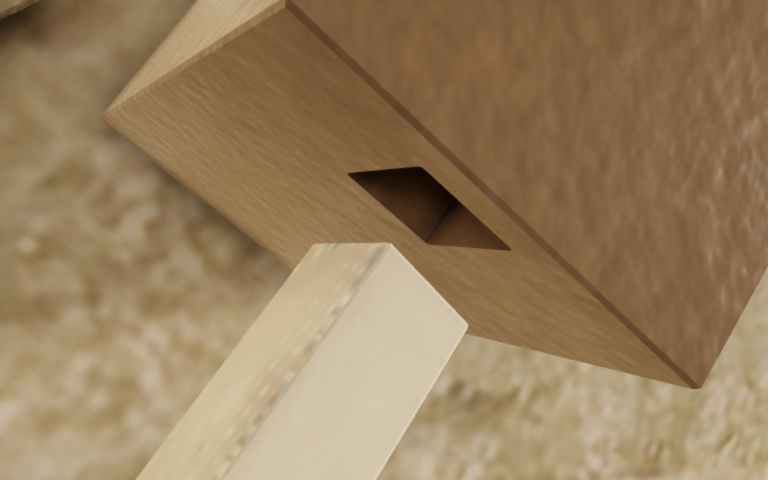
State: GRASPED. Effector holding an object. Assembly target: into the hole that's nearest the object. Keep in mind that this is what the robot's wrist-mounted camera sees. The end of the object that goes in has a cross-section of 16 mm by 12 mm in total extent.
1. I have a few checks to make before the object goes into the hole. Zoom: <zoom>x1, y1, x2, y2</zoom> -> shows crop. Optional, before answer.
<zoom>230, 10, 700, 480</zoom>
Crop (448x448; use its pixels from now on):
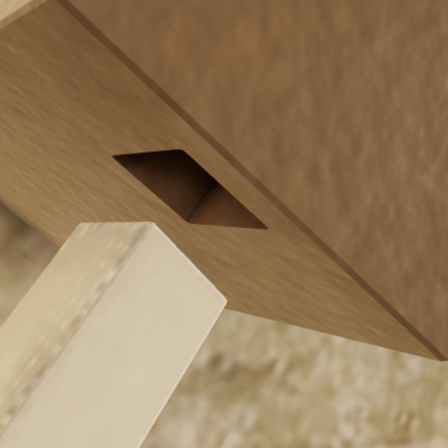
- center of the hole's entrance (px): [185, 190]
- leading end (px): [152, 255]
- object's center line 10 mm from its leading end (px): [94, 338]
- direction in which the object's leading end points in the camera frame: [0.55, -0.77, 0.32]
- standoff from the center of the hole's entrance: 8.8 mm
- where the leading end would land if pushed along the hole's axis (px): [200, 185]

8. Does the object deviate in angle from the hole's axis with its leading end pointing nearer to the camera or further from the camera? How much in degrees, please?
4° further

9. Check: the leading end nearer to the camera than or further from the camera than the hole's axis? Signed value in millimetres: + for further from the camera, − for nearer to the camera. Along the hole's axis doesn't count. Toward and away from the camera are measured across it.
-4.2

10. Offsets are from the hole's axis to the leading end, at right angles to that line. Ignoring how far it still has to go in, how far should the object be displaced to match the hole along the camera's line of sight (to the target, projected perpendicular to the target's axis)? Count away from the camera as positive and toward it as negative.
+4.2 mm
